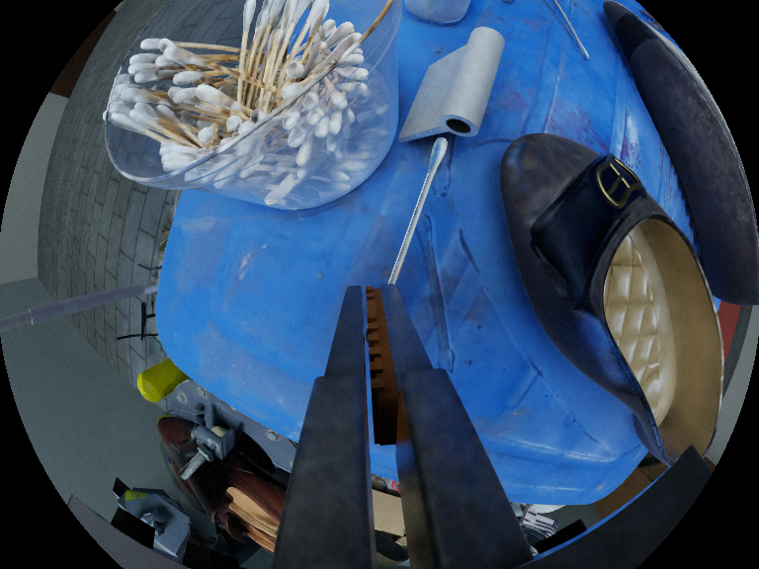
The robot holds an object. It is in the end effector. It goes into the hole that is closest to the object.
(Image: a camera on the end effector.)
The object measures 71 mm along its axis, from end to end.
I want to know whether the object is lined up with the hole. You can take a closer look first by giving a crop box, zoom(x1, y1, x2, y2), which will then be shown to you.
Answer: zoom(370, 100, 510, 240)
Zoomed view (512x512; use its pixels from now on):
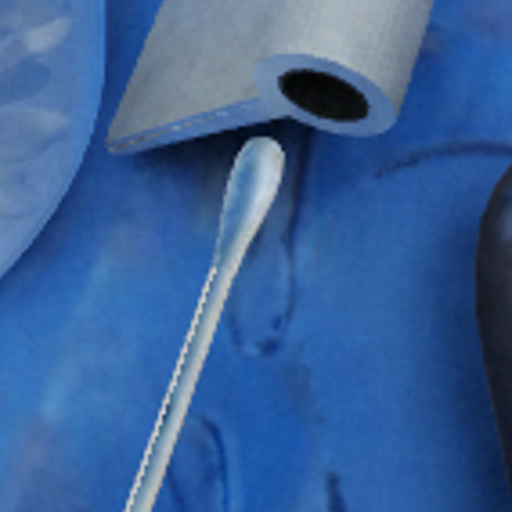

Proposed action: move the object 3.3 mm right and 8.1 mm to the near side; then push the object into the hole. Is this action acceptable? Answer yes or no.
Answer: No. Swing the object's rear end 9° to the far side, pivoting on its leading end. Then make that move, and push it straight in.

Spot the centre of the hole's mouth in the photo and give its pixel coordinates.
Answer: [323, 96]

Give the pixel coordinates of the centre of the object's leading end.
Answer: [267, 142]

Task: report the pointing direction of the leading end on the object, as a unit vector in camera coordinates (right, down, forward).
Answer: [0.34, -0.94, 0.00]

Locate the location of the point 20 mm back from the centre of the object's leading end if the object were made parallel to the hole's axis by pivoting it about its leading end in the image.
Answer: [198, 329]

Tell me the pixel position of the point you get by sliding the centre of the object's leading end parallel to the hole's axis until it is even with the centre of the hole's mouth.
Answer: [275, 120]

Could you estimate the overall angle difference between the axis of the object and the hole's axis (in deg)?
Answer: 10
